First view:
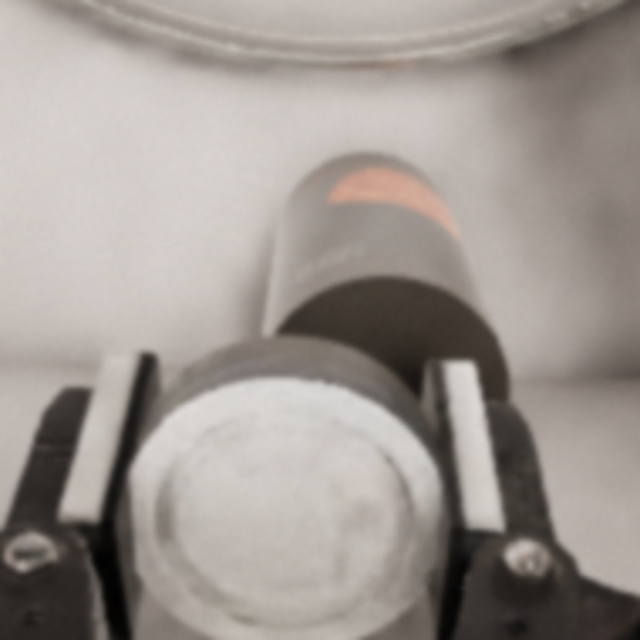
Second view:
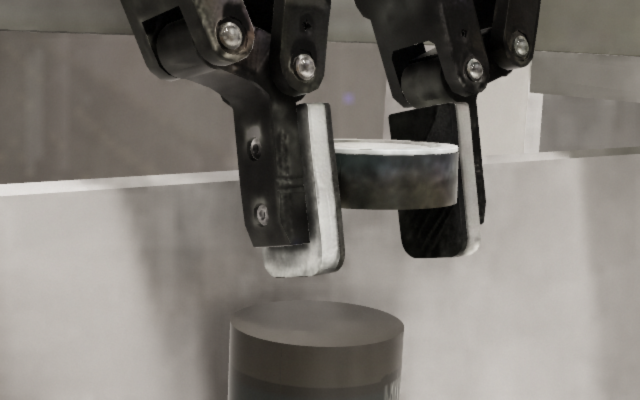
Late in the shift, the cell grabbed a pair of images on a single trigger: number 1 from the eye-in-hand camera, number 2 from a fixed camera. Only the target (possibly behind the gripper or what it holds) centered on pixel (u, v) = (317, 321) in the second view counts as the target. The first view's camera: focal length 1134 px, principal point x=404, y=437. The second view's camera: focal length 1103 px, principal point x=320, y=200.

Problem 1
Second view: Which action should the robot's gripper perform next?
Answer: Tilt the grasped cap's tail end 2° towards the camera, pivoting on its leading end. Move the grasped cap 11.0 mm left and 8.3 mm towards the camera. Then slide it straight on.
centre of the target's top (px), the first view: x=383, y=398
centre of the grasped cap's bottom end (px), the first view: x=289, y=473
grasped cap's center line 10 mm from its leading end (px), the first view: x=286, y=514
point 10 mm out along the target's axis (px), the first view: x=386, y=426
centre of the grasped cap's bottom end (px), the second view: x=370, y=199
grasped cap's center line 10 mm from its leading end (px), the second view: x=371, y=156
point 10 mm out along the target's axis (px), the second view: x=319, y=279
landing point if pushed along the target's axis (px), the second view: x=364, y=314
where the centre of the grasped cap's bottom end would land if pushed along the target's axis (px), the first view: x=295, y=390
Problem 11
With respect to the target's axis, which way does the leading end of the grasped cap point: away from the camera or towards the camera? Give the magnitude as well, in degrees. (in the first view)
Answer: 3° towards
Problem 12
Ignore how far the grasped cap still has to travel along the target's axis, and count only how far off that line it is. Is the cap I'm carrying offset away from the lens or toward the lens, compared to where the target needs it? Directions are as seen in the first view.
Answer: It's offset toward the lens.
